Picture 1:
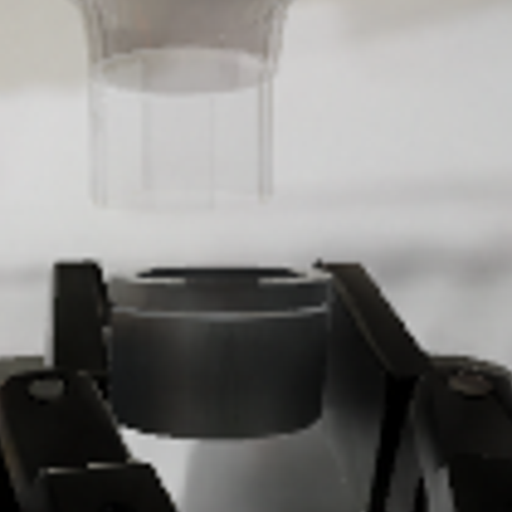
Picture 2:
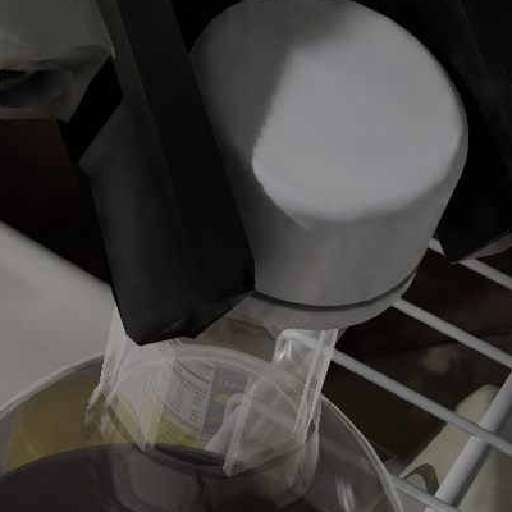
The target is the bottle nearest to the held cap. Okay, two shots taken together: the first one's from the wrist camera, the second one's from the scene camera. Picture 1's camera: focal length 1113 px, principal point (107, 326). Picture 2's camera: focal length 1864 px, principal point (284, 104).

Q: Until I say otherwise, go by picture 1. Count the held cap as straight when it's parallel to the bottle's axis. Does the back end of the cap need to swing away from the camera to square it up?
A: No
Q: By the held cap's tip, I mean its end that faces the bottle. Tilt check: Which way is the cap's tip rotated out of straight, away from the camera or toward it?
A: The tip is rotated 8° toward the camera.
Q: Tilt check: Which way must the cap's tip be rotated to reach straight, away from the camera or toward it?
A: The tip must be rotated 8° away from the camera.
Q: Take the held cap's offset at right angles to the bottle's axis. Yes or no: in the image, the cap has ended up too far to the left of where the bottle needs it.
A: No
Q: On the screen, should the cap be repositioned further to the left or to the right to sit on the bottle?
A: It should be repositioned further to the left.
